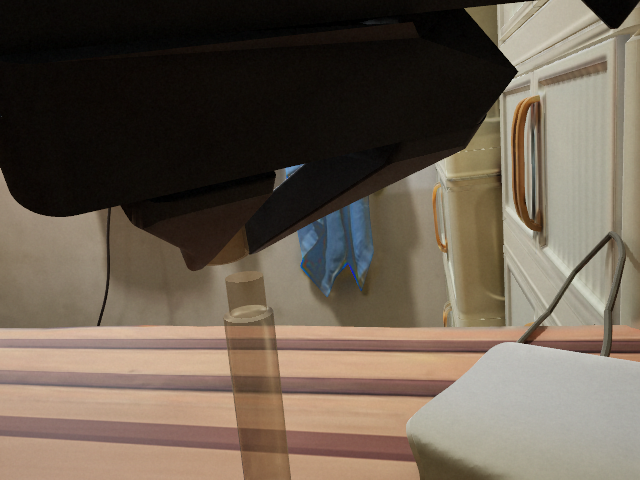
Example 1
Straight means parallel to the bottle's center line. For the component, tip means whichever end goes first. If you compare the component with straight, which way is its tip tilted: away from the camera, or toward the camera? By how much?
Away from the camera, 5 degrees
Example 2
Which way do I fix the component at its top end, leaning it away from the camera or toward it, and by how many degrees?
Away from the camera, 5°
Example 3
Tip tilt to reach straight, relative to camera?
5° toward the camera.
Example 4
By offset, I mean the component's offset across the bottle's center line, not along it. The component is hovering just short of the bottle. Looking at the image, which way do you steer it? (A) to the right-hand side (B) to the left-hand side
A
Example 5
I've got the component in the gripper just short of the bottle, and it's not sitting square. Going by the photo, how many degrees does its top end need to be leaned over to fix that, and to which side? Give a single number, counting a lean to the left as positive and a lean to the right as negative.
-3°
